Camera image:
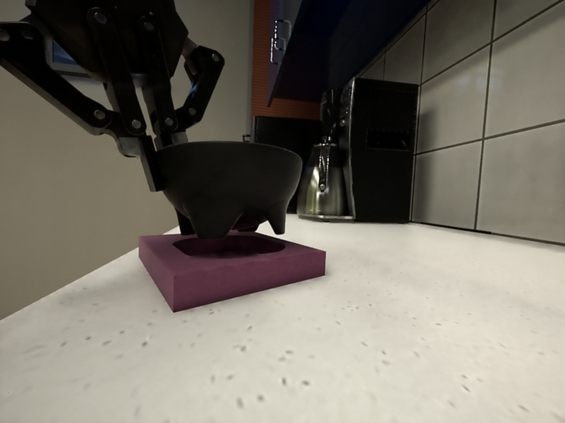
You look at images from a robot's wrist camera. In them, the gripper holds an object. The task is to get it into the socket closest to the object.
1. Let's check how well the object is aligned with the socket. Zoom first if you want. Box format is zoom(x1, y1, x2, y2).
zoom(120, 110, 350, 340)
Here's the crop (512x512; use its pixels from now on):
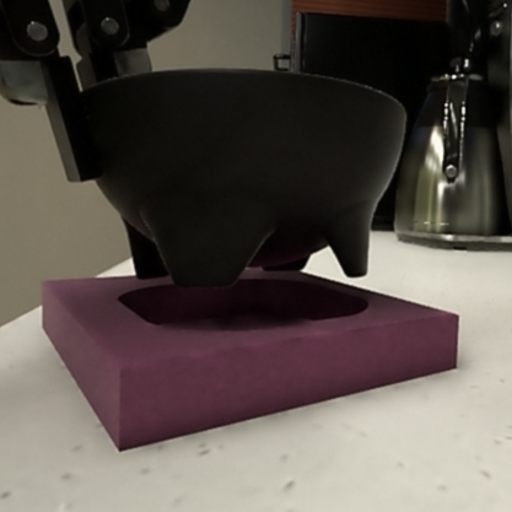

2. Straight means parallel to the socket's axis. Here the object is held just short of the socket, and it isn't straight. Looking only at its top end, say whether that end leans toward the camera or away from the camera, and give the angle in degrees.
Away from the camera, 6°

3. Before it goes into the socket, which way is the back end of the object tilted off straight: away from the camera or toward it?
The back end is tilted 6° away from the camera.

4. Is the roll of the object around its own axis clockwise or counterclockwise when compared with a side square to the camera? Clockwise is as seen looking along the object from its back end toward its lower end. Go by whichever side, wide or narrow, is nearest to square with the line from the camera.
counterclockwise

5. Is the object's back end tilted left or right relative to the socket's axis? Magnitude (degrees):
left, 2°

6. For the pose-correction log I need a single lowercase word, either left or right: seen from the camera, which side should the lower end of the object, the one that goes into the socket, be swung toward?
left

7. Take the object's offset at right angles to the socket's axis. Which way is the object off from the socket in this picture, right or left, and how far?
Right, 2 mm

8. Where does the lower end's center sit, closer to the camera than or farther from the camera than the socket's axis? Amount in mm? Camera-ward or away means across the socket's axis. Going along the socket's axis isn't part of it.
Can't tell exactly from this view: probably between 3 mm closer and 7 mm farther. A closer look or another angle would help.

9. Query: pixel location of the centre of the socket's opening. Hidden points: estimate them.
(245, 298)

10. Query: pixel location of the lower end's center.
(251, 277)

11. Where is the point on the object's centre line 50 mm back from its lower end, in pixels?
(249, 149)

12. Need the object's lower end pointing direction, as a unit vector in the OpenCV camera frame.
[0.02, 1.00, -0.02]

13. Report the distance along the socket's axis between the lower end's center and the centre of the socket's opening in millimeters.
8 mm

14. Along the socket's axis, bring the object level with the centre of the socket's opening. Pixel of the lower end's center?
(251, 297)

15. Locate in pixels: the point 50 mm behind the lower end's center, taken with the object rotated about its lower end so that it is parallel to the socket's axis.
(255, 147)
